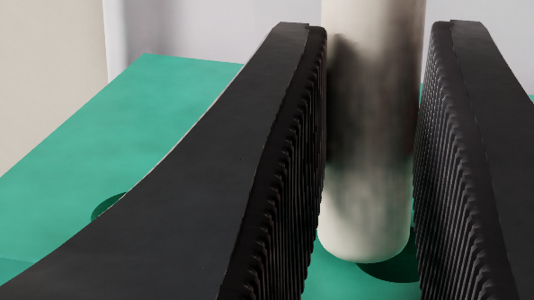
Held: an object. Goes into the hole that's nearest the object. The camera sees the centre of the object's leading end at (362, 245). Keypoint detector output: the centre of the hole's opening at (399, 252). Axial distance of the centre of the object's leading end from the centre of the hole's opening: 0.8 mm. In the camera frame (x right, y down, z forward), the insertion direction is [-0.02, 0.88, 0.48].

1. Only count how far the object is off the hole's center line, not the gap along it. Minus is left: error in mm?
-6 mm
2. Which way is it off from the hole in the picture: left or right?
Left
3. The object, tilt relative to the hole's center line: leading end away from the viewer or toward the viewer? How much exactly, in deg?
Toward, 5 degrees
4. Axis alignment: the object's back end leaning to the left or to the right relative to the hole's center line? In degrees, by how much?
0 degrees
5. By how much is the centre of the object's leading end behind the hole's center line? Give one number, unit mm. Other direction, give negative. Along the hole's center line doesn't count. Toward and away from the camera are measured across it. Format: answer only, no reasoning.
0
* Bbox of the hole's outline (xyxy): [351, 225, 447, 283]
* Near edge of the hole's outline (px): (398, 282)
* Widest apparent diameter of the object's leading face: 87 px
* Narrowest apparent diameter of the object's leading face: 45 px
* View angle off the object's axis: 59 degrees
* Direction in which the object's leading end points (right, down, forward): [-0.03, 0.92, 0.40]
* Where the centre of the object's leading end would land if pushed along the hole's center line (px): (362, 249)
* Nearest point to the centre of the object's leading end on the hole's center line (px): (399, 248)
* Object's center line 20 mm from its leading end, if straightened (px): (366, 135)
